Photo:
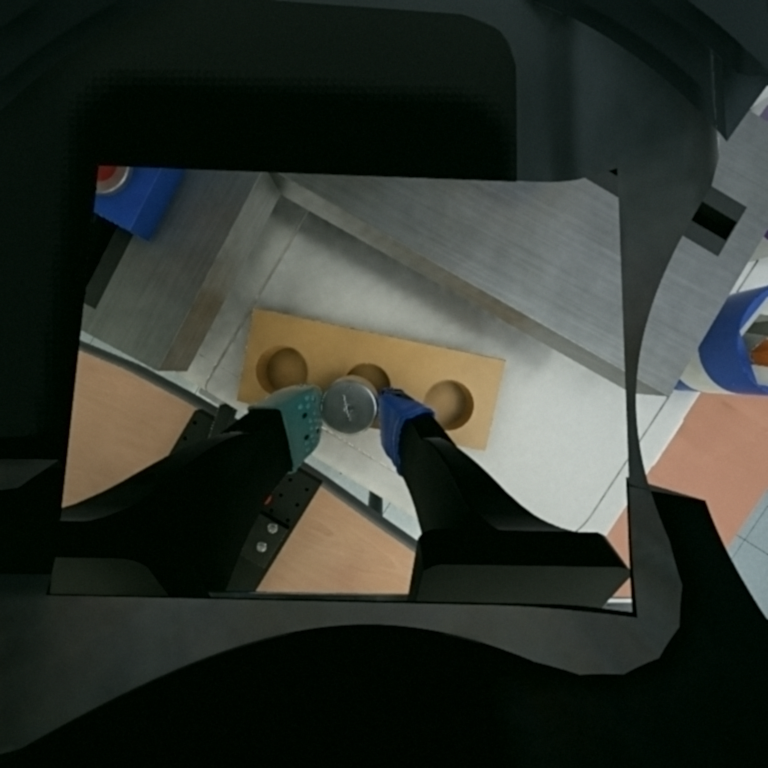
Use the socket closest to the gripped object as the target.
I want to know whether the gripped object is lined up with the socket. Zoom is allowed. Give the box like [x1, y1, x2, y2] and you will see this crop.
[290, 340, 410, 460]
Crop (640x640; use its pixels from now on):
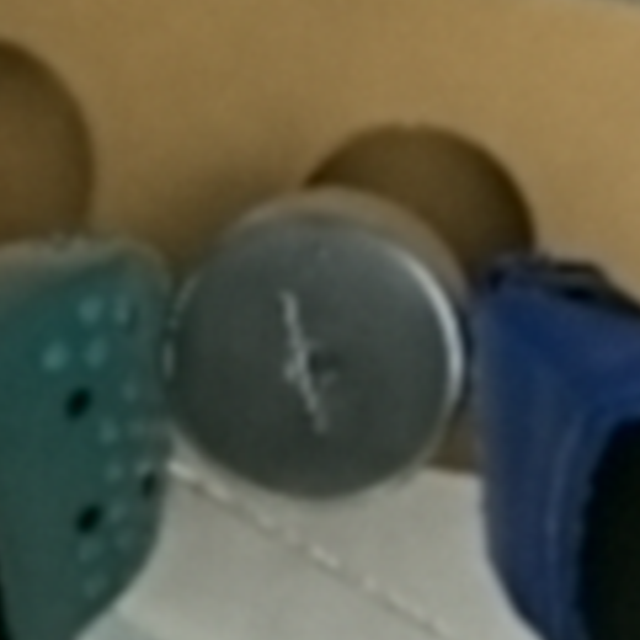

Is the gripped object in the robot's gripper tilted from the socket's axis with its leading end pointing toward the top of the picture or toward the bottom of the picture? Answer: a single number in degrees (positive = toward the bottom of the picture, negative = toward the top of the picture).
-6

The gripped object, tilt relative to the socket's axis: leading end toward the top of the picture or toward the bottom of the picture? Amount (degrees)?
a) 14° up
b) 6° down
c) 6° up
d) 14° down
c

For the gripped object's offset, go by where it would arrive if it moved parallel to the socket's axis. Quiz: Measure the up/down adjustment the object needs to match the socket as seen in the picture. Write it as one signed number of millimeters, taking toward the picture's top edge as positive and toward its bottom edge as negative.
+5 mm

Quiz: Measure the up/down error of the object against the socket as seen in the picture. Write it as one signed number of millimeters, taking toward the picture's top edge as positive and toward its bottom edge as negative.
-5 mm
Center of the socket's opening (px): (403, 258)
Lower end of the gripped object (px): (333, 324)
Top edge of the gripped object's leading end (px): (330, 186)
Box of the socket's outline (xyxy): [265, 120, 541, 395]
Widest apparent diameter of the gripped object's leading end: 278 px
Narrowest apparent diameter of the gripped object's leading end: 268 px
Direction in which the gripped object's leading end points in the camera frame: [-0.01, -0.15, 0.99]
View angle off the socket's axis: 5°

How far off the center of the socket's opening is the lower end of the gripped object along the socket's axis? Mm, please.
Hard to tell when looking along the axis: probably 0 to 14 mm. A look from the side would settle it.
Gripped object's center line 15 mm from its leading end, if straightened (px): (313, 343)
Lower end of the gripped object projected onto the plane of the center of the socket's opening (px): (340, 316)
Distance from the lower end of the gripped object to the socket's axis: 8 mm
